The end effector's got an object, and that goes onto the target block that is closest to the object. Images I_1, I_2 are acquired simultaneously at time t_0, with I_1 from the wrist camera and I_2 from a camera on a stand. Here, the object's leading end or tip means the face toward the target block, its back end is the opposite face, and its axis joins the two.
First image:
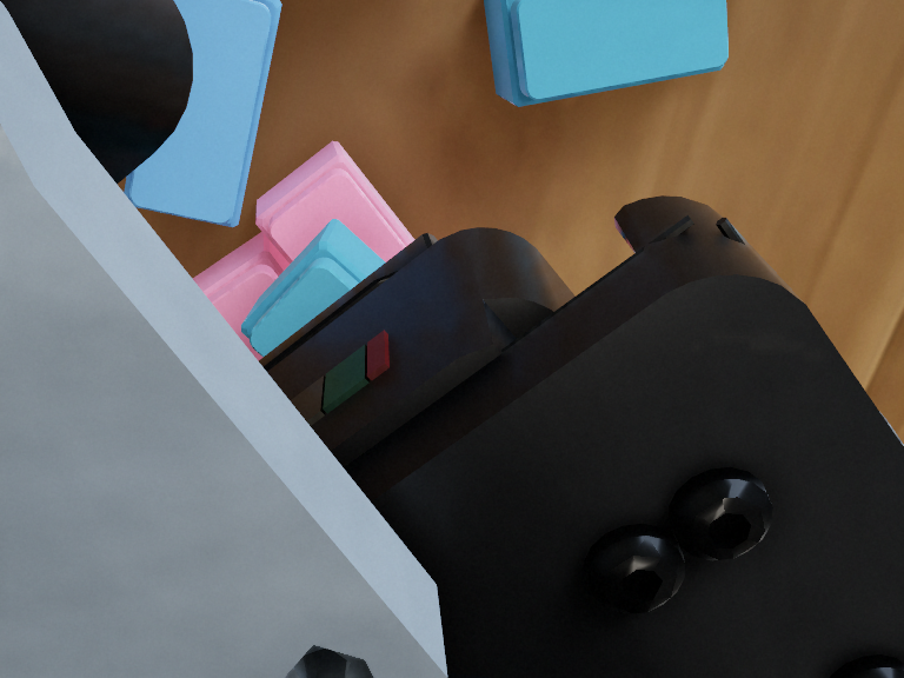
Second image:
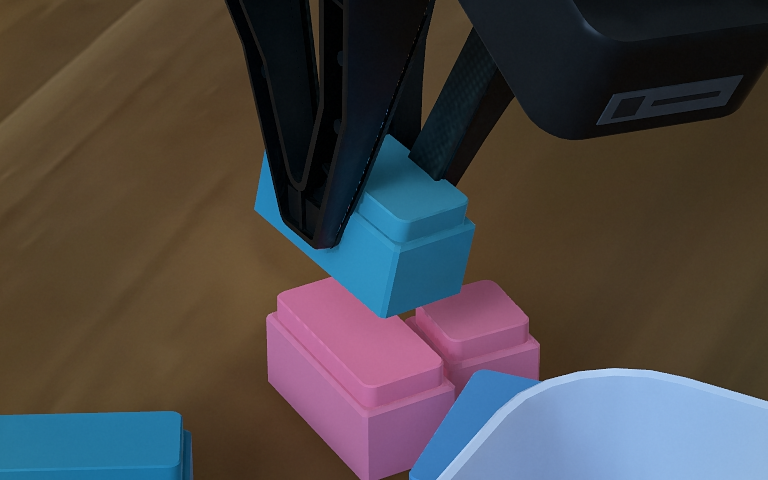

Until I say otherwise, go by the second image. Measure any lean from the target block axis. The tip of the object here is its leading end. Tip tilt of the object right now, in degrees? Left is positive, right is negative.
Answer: +10°
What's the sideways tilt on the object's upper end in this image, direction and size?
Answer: Right, 10°
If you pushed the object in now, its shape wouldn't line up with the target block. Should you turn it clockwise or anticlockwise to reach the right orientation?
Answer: Turn it clockwise.
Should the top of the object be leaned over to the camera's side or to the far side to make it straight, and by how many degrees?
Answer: To the far side, 2 degrees.
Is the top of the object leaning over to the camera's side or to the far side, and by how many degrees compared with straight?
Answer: To the camera's side, 2 degrees.
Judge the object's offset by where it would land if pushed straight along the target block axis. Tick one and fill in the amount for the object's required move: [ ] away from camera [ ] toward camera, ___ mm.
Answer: Toward camera, 6.6 mm
